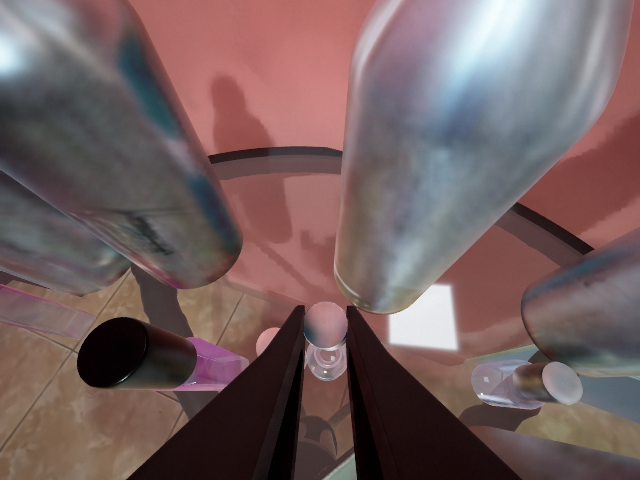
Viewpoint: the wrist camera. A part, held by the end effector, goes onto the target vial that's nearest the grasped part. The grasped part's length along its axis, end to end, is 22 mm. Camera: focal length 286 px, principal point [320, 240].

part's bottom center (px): [329, 330]
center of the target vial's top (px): [328, 352]
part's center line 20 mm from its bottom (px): [325, 324]
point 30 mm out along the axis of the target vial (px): [329, 343]
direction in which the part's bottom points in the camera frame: [0.11, 0.38, 0.92]
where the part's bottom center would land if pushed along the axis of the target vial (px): [328, 338]
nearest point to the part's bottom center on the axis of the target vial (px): [328, 346]
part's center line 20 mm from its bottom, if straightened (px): [330, 320]
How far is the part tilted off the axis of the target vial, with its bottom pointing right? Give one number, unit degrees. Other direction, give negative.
6
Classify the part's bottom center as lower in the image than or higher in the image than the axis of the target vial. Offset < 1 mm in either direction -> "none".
higher
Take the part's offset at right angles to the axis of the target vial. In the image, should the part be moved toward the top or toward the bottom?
Bottom
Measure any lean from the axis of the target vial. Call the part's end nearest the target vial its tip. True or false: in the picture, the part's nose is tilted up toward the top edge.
True
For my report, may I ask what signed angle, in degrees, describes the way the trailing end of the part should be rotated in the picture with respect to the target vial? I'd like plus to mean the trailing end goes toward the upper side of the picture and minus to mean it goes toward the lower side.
+5°
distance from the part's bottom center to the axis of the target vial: 0.64 cm
